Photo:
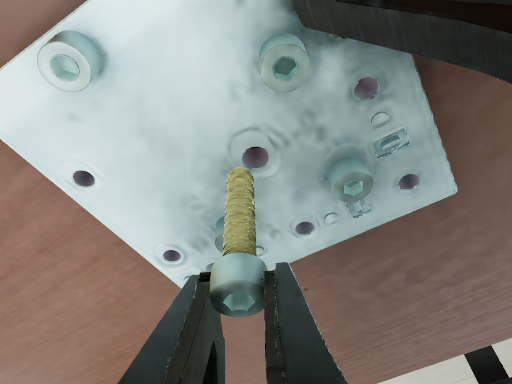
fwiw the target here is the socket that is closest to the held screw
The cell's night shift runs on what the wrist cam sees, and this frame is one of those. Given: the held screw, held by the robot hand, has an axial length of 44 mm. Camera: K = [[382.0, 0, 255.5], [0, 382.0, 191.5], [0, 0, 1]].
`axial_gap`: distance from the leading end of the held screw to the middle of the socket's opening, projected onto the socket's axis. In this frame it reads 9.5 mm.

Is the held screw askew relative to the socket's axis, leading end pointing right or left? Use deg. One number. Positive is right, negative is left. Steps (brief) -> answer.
Leading end at x=240, y=174
30 mm back along its center line: x=240, y=251
If it were straight, that would be at x=242, y=251
The difference has a component of 2.0 px left
At about 4.33 px/mm, that's 2.0 / 4.33 = 0.5 mm
Its back end leans asin(0.5 / 30) = 1° that way, so its leading end points right
Answer: 1
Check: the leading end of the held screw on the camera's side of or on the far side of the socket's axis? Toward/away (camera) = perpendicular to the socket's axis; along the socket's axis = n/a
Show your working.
Leading end at x=240, y=174, socket at x=255, y=158
Gap along the axis ≈ 9.5 mm
Pushed straight in, it lands at x=240, y=156
Its miss has a component of 2.0 px towards the camera
Scale that way ≈ 2.67 px/mm
Offset = 2.0 / 2.67 = 0.7 mm
Answer: Camera's side
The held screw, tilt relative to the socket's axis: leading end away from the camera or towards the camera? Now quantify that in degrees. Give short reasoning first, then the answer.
Leading end at x=240, y=174
30 mm back along its center line: x=240, y=251
If it were straight, that would be at x=242, y=251
The difference has a component of 0.2 px away from the camera
At about 2.95 px/mm, that's 0.2 / 2.95 = 0.1 mm
Its back end leans asin(0.1 / 30) = 0° that way
Answer: 0°
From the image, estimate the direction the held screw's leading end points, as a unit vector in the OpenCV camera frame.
[-0.03, -0.63, 0.78]
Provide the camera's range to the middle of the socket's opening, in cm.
12.0 cm
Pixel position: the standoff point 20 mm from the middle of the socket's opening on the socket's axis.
x=258, y=199
